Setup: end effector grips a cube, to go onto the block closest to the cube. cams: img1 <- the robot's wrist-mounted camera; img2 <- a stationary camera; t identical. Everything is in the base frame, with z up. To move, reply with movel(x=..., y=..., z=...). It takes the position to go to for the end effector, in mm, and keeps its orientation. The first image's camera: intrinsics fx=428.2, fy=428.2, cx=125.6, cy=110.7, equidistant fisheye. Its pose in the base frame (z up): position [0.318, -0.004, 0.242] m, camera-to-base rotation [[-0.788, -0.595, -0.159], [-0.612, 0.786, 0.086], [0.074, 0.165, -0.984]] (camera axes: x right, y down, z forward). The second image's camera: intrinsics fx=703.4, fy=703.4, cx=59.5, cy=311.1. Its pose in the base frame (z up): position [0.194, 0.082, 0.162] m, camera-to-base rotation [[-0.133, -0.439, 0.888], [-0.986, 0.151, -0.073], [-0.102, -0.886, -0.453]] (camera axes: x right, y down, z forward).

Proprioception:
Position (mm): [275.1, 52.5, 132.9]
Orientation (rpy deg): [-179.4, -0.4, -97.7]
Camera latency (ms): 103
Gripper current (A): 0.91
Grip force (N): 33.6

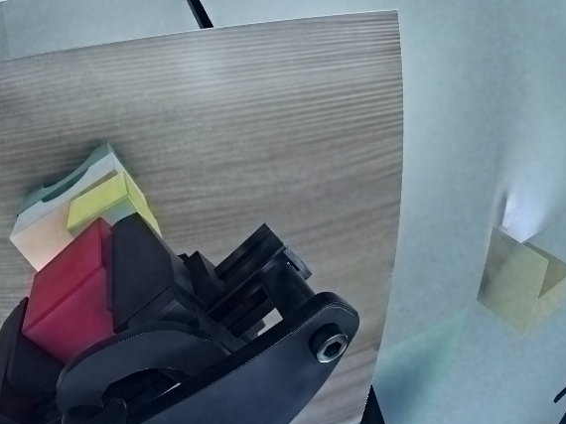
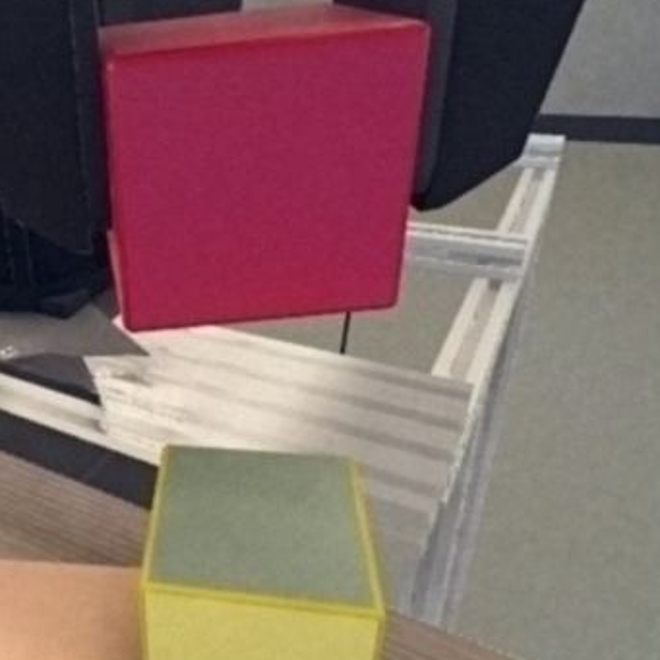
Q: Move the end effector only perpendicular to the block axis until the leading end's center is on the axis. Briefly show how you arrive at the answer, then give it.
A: Now at [275.1, 52.5, 132.9]
Move by [-9.2, -0.4, 0.0]
x: 275.1 - 9.2 = 265.9
y: 52.5 - 0.4 = 52.1
z: 132.9 + 0.0 = 132.9
=> movel(x=265.9, y=52.1, z=132.9)
